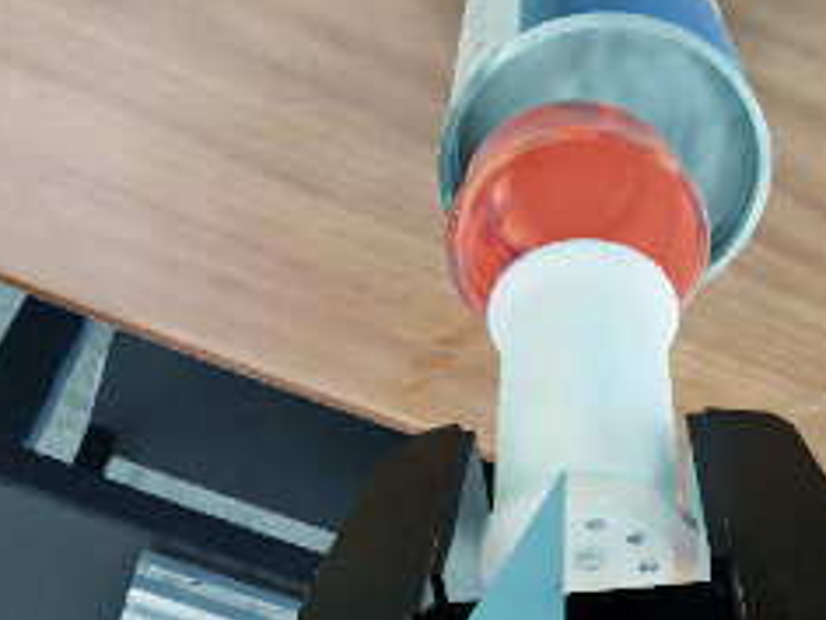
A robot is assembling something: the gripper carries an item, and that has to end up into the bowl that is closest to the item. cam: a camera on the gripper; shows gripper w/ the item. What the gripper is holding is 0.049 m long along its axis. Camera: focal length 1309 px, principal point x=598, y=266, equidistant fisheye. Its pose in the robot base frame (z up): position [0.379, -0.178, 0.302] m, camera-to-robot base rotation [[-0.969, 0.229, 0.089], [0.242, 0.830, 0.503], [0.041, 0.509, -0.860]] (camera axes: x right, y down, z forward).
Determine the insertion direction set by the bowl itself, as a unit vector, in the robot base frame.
[0.00, 0.00, -1.00]
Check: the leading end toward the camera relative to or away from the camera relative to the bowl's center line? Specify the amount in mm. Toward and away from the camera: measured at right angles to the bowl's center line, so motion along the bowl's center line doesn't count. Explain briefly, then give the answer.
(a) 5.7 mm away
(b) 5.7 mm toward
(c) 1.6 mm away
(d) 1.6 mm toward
Leading end at x=583, y=313, bowl at x=578, y=249
Gap along the axis ≈ 29.7 mm
Pushed straight in, it lands at x=577, y=221
Its miss has a component of 28.6 px toward the camera
Scale that way ≈ 4.98 px/mm
Offset = 28.6 / 4.98 = 5.7 mm
Answer: b
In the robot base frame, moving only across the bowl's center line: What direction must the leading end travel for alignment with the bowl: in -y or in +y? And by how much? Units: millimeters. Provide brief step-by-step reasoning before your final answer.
Move right ≈ -0.2 mm, along [-0.98, 0.20, 0.00]
Move away from the camera ≈ 5.7 mm, along [0.20, 0.98, 0.00]
y: -0.2 × 0.2 + 5.7 × 0.98 = 5.5 mm
Answer: +y, 5.5 mm
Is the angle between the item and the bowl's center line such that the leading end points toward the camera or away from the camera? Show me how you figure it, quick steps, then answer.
Leading end at x=583, y=313
30 mm back along its center line: x=586, y=456
If it were straight, that would be at x=590, y=432
The difference has a component of 24.9 px away from the camera
At about 5.71 px/mm, that's 24.9 / 5.71 = 4.4 mm
Its rear end leans asin(4.4 / 30) = 8° that way, so its leading end points toward the camera
Answer: Toward
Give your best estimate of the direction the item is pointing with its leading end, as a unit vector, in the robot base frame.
[-0.05, -0.14, -0.99]
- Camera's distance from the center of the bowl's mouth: 23.1 cm
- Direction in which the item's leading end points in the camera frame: [-0.02, -0.63, 0.78]
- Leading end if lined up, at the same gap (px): x=583, y=344
